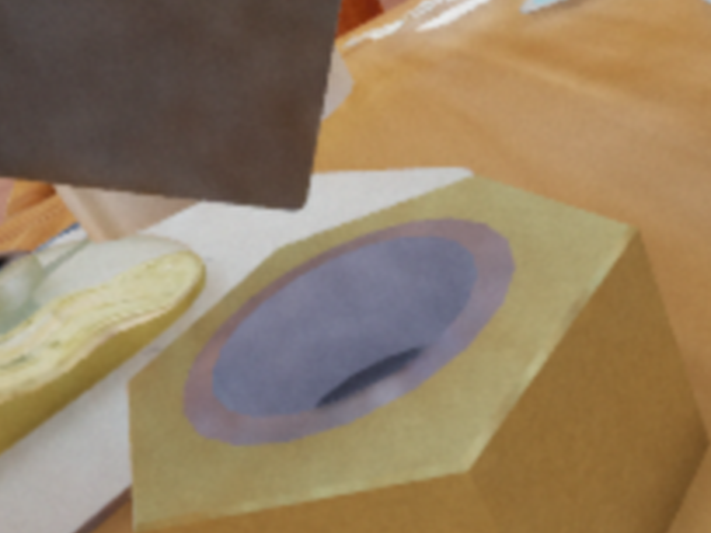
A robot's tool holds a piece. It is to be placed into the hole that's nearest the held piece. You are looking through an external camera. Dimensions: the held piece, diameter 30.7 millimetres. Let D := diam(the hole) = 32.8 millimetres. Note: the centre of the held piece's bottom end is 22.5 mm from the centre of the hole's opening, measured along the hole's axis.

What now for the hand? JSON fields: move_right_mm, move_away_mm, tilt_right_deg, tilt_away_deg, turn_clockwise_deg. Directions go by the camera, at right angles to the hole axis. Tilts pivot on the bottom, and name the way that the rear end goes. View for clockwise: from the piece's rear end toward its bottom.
{"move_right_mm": 2.7, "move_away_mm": 0.0, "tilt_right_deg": 1, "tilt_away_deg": -1, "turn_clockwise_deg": 0}
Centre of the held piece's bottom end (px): [219, 157]
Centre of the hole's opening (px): [336, 316]
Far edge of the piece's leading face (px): [211, 138]
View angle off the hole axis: 64°
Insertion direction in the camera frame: [0.47, 0.80, 0.37]
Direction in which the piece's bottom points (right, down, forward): [0.49, 0.80, 0.35]
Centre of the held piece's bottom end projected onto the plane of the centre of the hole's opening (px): [316, 328]
